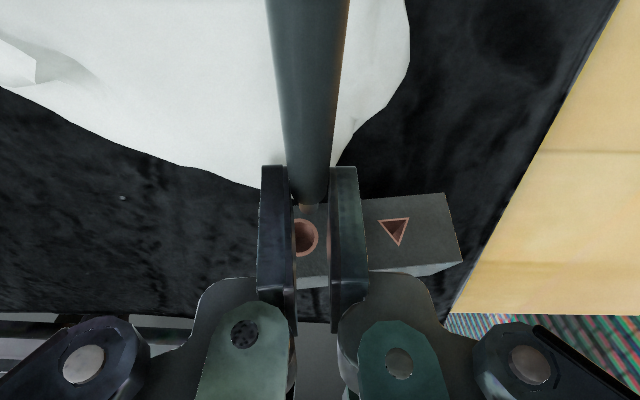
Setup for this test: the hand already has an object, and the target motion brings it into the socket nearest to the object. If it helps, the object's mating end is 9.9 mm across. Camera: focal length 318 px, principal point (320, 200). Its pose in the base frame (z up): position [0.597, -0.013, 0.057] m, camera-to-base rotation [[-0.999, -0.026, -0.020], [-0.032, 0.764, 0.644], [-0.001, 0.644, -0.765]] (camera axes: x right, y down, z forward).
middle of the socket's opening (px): (298, 237)
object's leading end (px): (308, 205)
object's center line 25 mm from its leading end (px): (308, 166)
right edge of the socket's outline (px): (314, 235)
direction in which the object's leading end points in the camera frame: [-0.03, 0.38, 0.92]
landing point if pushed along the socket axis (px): (308, 223)
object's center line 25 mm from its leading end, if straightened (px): (308, 168)
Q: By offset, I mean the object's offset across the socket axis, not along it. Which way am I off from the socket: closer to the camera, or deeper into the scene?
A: Deeper into the scene.
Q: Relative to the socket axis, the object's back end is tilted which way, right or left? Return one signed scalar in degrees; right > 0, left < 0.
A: 0.3
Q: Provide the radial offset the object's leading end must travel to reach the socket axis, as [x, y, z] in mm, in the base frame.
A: [3.5, 2.5, 4.5]
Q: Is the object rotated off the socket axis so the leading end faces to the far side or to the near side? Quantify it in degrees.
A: 1.0° to the near side
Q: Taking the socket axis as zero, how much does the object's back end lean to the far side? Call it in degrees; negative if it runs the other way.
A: 1.0
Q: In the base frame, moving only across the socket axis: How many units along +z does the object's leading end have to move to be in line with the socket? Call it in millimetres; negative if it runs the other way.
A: 4.5
